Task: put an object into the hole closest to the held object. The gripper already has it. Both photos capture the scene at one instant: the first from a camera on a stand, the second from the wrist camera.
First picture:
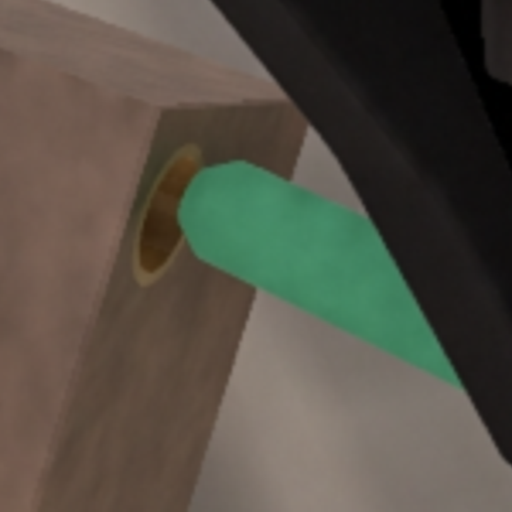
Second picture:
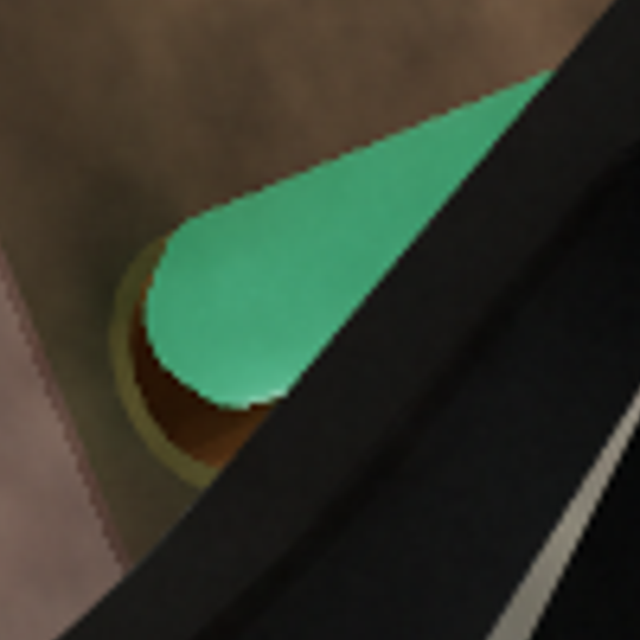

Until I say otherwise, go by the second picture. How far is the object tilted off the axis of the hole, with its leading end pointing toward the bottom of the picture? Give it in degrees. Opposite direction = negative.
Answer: -5
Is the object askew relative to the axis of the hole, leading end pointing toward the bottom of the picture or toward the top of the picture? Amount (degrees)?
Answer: Up, 5°
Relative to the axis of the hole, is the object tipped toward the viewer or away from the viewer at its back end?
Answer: Away
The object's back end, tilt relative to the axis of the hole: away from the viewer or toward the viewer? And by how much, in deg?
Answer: Away, 4°
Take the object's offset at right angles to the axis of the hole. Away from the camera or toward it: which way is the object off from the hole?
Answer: toward
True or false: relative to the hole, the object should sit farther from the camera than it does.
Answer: True
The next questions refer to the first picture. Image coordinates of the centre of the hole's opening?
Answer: [168, 214]
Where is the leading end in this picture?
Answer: [196, 197]
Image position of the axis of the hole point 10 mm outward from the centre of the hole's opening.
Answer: [279, 256]
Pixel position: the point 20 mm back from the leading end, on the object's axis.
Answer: [407, 298]
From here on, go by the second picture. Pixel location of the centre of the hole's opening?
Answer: [214, 358]
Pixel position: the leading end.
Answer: [186, 323]
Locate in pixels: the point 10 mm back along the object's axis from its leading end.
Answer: [343, 265]
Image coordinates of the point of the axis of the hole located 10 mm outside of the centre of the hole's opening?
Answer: [354, 290]
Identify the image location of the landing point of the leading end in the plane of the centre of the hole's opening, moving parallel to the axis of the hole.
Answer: [171, 330]
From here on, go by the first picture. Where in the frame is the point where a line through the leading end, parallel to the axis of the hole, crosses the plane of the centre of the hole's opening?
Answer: [183, 192]
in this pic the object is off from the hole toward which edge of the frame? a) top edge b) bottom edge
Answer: a
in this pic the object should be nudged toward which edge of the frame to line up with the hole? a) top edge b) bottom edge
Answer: b
